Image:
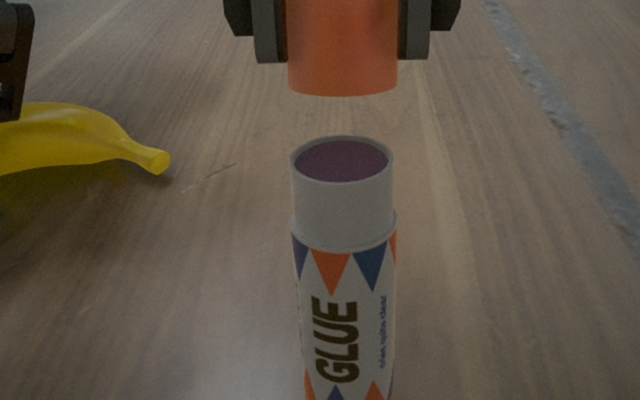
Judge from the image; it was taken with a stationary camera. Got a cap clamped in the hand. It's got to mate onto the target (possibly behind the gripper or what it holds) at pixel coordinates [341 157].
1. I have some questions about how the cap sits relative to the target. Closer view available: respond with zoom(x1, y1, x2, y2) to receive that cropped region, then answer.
zoom(200, 0, 510, 310)
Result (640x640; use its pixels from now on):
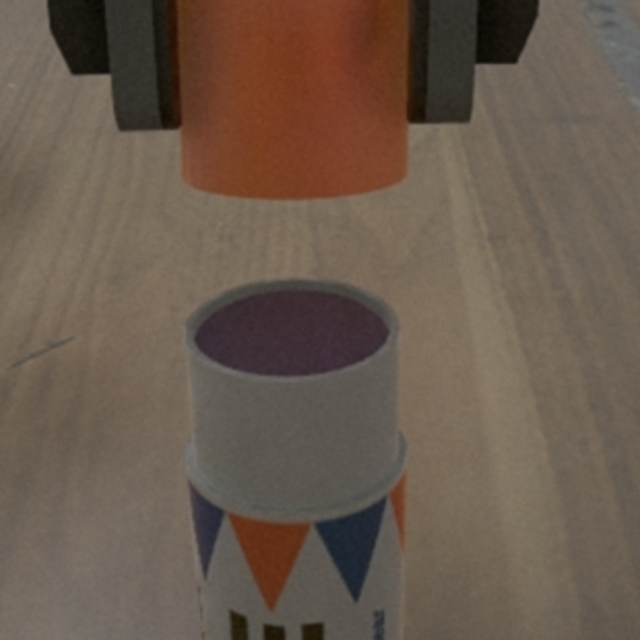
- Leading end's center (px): [294, 173]
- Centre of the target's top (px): [291, 324]
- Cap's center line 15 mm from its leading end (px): [293, 45]
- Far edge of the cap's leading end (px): [293, 151]
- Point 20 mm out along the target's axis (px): [286, 160]
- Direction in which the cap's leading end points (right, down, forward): [0.02, 0.92, 0.38]
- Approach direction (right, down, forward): [0.05, 0.85, 0.53]
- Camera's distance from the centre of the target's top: 15.5 cm
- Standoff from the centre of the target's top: 12 mm
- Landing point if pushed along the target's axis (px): [297, 264]
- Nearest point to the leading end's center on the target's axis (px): [288, 228]
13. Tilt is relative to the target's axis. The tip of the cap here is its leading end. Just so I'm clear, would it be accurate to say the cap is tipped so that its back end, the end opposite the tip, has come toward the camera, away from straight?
No
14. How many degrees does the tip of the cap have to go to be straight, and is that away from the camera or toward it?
10°, away from the camera
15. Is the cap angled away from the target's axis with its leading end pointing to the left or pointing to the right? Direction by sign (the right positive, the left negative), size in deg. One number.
-1
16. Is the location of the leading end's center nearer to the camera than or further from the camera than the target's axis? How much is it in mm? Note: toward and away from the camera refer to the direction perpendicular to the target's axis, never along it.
Further, 16 mm
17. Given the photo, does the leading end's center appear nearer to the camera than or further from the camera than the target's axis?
Further
